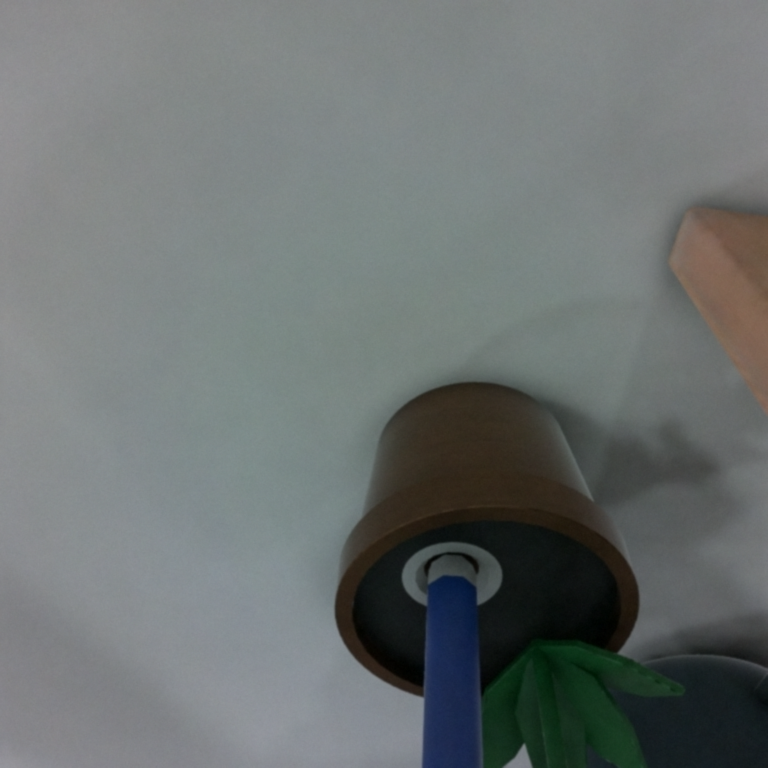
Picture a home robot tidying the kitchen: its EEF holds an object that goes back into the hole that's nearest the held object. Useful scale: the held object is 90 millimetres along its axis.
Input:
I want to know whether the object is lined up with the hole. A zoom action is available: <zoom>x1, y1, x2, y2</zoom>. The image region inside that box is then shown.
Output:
<zoom>350, 480, 590, 720</zoom>
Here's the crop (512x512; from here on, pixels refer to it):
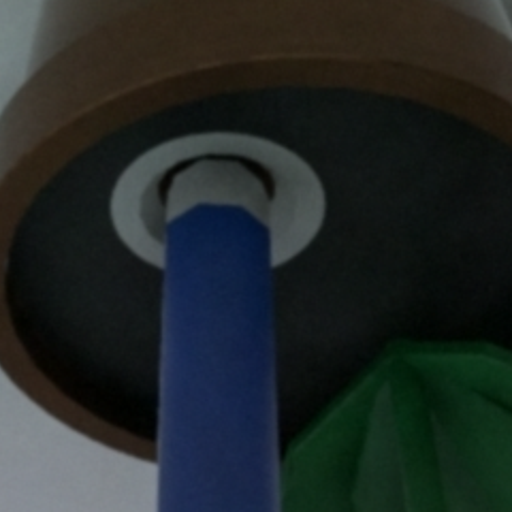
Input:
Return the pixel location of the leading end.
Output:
[217, 189]
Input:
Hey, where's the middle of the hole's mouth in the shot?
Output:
[217, 208]
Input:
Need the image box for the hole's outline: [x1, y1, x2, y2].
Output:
[144, 157, 290, 256]
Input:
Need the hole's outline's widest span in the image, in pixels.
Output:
146 px
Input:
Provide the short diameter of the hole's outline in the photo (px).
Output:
99 px
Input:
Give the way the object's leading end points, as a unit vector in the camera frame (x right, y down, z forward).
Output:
[0.07, -0.53, 0.85]
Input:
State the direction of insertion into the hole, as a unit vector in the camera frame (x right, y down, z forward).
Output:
[0.03, -0.57, 0.82]
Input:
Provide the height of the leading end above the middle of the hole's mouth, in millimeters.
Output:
1.4 mm
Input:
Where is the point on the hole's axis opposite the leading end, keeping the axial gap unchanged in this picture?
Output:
[218, 218]
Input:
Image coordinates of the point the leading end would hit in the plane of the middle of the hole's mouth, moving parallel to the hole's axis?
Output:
[216, 179]
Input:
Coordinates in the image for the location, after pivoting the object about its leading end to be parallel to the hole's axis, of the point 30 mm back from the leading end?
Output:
[232, 452]
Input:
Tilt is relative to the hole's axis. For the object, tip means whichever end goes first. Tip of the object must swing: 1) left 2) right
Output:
1
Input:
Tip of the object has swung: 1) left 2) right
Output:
2
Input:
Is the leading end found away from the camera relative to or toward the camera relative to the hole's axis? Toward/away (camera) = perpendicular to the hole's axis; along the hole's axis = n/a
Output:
Toward
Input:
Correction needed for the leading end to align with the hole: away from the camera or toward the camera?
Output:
Away
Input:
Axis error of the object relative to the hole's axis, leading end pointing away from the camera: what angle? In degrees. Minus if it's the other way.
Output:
+3
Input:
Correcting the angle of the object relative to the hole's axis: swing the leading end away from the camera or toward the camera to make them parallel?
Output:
Toward
